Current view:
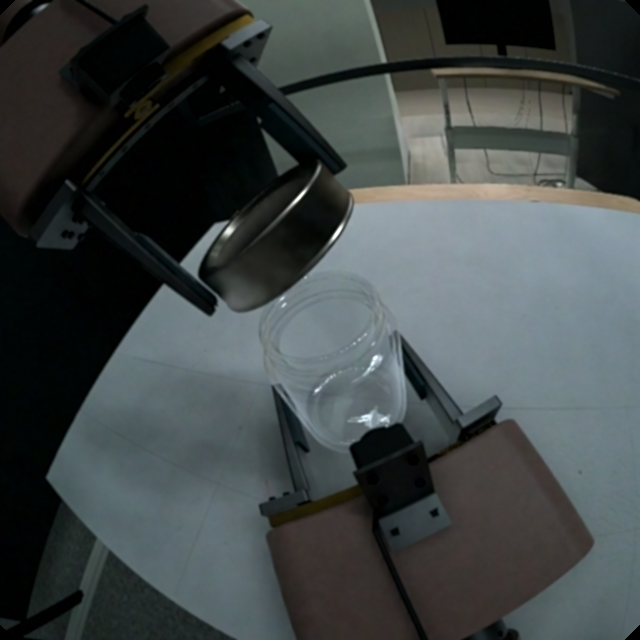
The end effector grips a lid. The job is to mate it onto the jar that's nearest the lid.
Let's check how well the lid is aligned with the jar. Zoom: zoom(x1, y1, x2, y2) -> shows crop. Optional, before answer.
zoom(180, 130, 490, 440)
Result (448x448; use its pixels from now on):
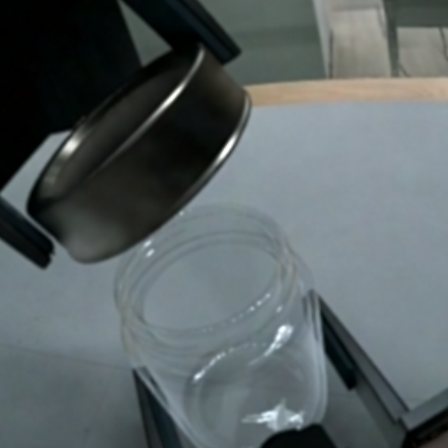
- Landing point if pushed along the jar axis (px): [182, 240]
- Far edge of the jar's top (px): [176, 210]
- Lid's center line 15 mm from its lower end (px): [118, 133]
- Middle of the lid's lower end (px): [152, 167]
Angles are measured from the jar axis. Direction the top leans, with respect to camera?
Away from the camera.
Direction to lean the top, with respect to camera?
Toward the camera.
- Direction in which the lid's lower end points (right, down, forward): [0.61, 0.56, 0.56]
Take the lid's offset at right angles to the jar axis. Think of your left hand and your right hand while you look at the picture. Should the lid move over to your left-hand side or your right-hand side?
It should move over to the right-hand side.
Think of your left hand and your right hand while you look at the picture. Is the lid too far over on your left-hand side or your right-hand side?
It's too far over on the left-hand side.
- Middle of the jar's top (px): [196, 260]
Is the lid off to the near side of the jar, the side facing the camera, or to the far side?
far
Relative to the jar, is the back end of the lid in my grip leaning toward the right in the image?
No
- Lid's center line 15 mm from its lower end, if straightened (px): [135, 126]
